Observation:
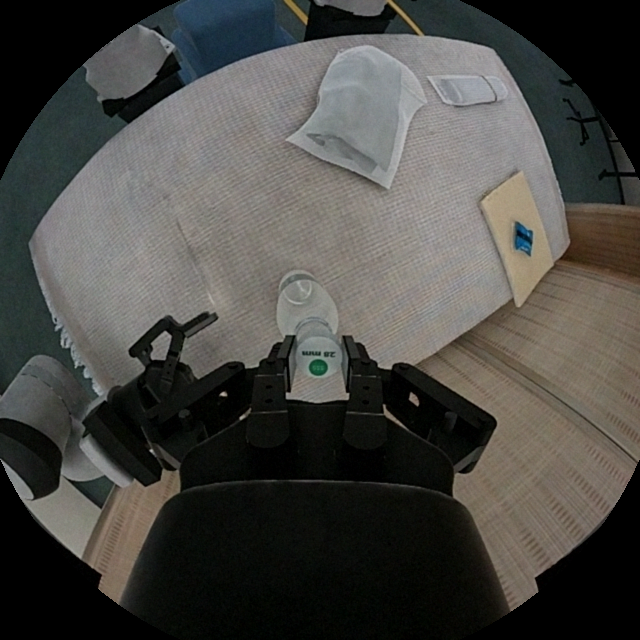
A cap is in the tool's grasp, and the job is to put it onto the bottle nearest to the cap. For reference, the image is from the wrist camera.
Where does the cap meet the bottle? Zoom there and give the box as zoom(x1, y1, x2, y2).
zoom(280, 280, 380, 380)
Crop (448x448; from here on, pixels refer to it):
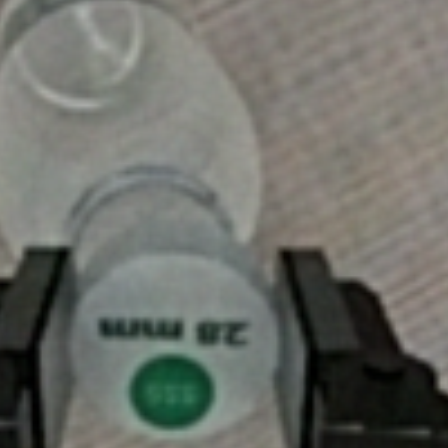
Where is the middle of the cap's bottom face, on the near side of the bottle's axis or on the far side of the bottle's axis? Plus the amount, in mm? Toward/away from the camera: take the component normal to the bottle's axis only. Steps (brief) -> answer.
Leading end at (173, 311), bottle at (159, 286)
Gap along the axis ≈ 15.8 mm
Pushed straight on, it lands at (159, 273)
Its miss has a component of 12.1 px to the near side
Scale that way ≈ 5.54 px/mm
Offset = 12.1 / 5.54 = 2.2 mm
=> 2.2 mm to the near side
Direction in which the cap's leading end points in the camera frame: [0.00, -0.28, 0.96]
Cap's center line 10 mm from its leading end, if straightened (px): (183, 339)
